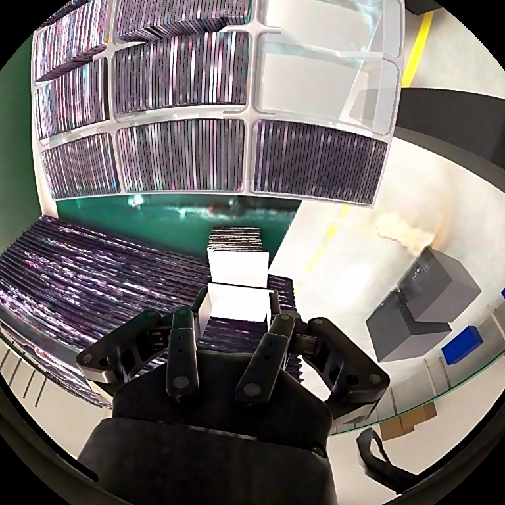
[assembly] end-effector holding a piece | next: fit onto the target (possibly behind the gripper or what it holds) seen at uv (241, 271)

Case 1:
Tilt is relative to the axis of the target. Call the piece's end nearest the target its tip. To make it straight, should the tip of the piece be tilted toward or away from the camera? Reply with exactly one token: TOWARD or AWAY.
AWAY
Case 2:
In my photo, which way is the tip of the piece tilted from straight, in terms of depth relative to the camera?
Toward the camera
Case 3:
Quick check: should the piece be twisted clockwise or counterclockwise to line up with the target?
counterclockwise
